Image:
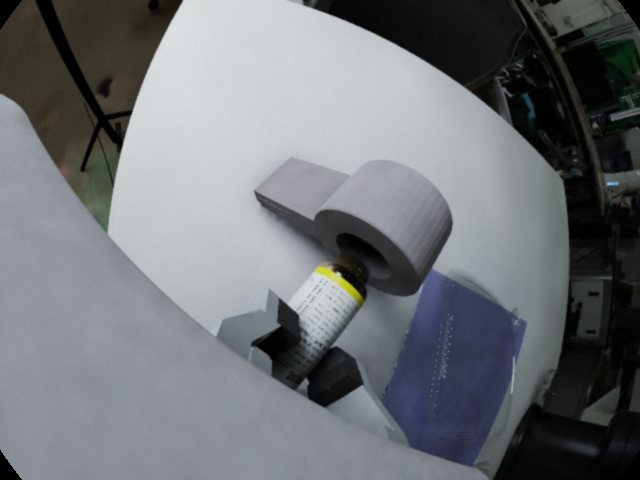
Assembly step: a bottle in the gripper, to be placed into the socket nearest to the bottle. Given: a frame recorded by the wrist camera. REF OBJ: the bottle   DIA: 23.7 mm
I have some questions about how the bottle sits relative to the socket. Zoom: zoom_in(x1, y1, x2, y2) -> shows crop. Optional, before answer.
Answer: zoom_in(210, 210, 410, 410)
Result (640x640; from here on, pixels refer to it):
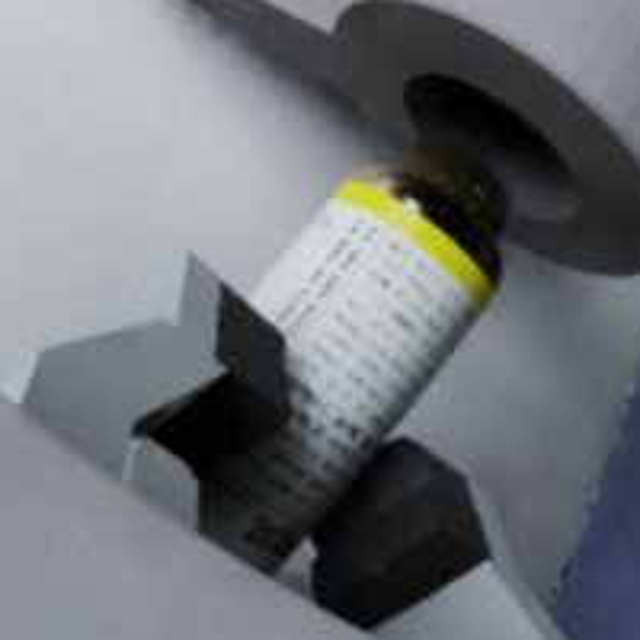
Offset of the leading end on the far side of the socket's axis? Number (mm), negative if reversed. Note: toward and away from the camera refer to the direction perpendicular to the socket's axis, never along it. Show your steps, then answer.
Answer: Leading end at [466, 179], socket at [489, 151]
Gap along the axis ≈ 3.0 mm
Pushed straight in, it lands at [479, 162]
Its miss has a component of 15.2 px away from the camera
Scale that way ≈ 2.97 px/mm
Offset = 15.2 / 2.97 = 5.1 mm
Answer: +5.1
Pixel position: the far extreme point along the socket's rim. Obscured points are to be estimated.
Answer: [466, 180]
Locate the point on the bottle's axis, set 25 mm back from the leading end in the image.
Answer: [346, 331]
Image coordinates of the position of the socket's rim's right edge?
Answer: [573, 216]
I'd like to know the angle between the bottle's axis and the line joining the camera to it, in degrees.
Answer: 70°
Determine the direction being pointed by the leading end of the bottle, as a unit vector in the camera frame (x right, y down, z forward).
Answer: [0.62, -0.72, 0.33]
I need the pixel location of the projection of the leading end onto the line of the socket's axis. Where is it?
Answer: [475, 168]
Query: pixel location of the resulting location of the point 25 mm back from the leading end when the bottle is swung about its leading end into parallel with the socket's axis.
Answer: [345, 330]
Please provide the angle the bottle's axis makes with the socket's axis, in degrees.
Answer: 1°
